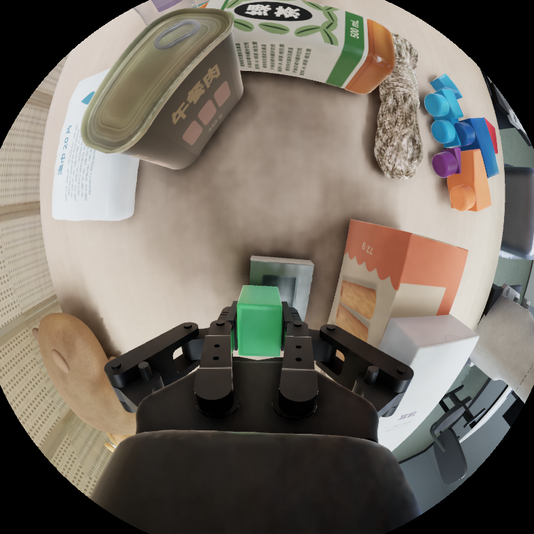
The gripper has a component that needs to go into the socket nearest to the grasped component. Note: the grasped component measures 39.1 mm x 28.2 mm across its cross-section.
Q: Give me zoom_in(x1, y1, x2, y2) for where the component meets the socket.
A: zoom_in(190, 260, 320, 390)
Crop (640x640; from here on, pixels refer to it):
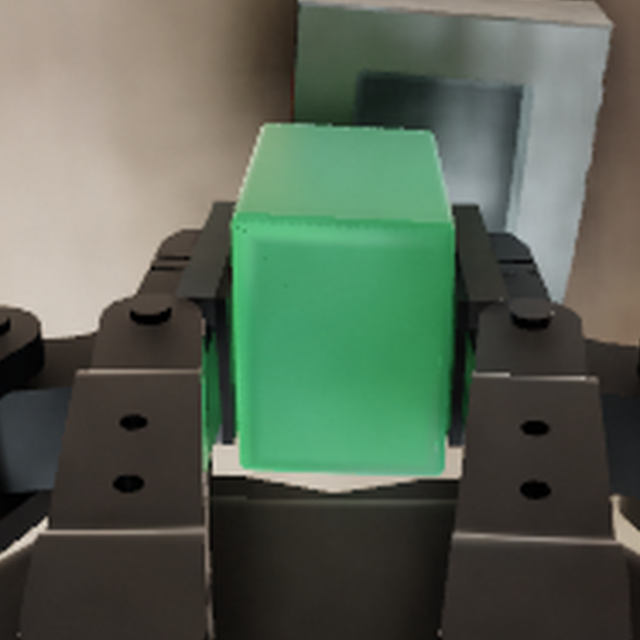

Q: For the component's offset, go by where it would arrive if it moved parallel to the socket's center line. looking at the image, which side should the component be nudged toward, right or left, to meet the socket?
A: right

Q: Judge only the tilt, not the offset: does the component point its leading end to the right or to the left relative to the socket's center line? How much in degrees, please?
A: Left, 1°

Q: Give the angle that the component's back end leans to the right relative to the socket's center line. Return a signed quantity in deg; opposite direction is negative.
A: 1

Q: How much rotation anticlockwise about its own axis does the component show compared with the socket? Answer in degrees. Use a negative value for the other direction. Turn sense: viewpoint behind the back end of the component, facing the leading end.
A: 3

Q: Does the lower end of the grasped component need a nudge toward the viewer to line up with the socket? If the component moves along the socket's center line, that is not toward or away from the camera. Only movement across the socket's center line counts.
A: Yes

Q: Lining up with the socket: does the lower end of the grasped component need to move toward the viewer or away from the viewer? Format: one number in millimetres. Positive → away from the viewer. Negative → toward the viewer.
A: -5.5

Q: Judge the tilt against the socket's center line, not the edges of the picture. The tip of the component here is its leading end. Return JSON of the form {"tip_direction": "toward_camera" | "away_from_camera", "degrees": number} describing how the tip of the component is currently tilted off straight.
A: {"tip_direction": "away_from_camera", "degrees": 5}

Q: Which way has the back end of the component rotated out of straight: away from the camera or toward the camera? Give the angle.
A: Toward the camera, 5°
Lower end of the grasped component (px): (347, 236)
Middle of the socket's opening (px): (436, 190)
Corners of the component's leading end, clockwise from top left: (261, 120), (438, 125), (427, 340), (263, 336)
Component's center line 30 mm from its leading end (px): (344, 323)
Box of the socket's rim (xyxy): [339, 69, 540, 296]
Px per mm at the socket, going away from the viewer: 5.4
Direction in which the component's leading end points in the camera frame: [-0.02, -0.21, 0.98]
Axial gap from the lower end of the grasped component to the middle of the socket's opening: 4.6 mm
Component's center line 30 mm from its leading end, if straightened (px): (343, 341)
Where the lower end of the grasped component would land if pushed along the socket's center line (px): (348, 222)
